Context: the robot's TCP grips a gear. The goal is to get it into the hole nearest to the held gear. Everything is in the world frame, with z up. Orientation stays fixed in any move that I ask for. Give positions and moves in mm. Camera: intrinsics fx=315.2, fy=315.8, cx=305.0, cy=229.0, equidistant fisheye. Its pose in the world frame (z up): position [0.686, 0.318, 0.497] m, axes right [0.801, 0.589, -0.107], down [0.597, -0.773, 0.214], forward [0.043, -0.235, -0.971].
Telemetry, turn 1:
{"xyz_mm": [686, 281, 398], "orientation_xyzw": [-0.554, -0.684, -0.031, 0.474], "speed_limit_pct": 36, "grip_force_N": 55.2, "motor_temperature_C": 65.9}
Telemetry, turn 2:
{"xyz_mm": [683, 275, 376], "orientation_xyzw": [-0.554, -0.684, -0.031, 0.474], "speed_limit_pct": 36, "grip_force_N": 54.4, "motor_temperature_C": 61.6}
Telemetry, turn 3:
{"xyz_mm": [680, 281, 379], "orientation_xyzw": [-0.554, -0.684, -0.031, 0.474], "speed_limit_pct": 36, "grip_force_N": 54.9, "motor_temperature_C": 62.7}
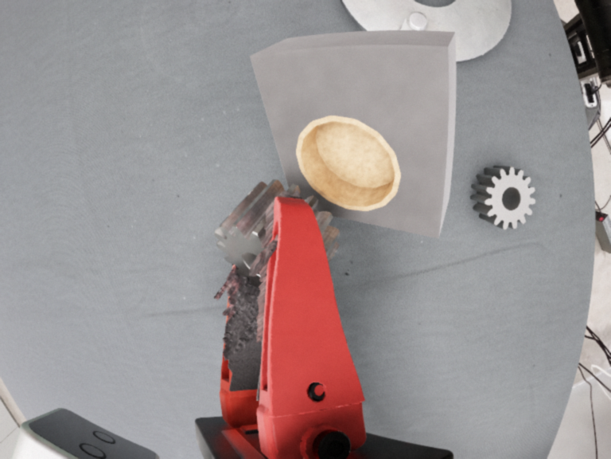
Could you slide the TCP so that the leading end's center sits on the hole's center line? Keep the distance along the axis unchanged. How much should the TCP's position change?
[4, 11, 9]
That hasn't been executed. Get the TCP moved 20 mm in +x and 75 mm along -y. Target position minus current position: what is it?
[20, -75, 0]
